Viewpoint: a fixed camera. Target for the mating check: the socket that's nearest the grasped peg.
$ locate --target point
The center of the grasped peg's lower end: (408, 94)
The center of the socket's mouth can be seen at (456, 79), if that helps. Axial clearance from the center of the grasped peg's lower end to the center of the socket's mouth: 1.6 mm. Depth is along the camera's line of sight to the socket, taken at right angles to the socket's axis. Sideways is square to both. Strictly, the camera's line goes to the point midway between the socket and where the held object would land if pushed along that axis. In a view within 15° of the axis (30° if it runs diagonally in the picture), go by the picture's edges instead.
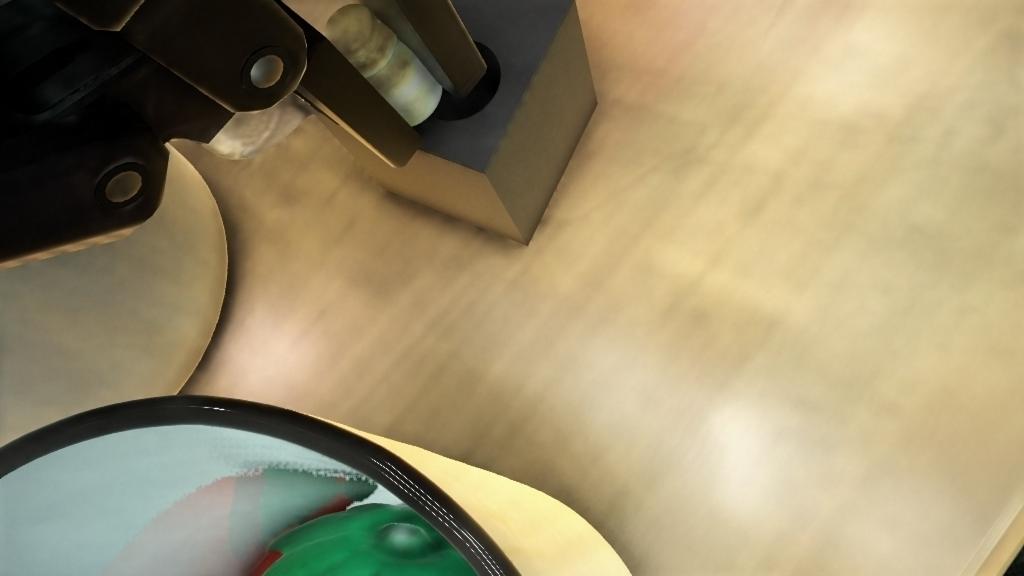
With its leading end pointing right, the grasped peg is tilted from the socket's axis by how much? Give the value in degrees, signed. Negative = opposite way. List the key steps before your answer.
Leading end at (408, 94)
20 mm back along its center line: (349, 30)
If it were straight, that would be at (362, 24)
The difference has a component of 14.3 px left
At about 6.7 px/mm, that's 14.3 / 6.7 = 2.1 mm
Its top leans asin(2.1 / 20) = 6° that way, so its leading end points right
Answer: 6
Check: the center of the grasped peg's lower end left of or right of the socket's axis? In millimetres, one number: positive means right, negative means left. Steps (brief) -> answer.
Leading end at (408, 94), socket at (456, 79)
Gap along the axis ≈ 1.6 mm
Pushed straight in, it lands at (411, 99)
Its miss has a component of 48.1 px left
Scale that way ≈ 5.73 px/mm
Offset = 48.1 / 5.73 = 8.4 mm
Answer: -8.4
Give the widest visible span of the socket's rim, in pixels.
92 px
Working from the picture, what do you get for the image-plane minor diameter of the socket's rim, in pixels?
77 px
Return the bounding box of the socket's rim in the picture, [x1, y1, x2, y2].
[412, 39, 500, 120]
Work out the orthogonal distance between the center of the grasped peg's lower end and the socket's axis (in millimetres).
8.5 mm
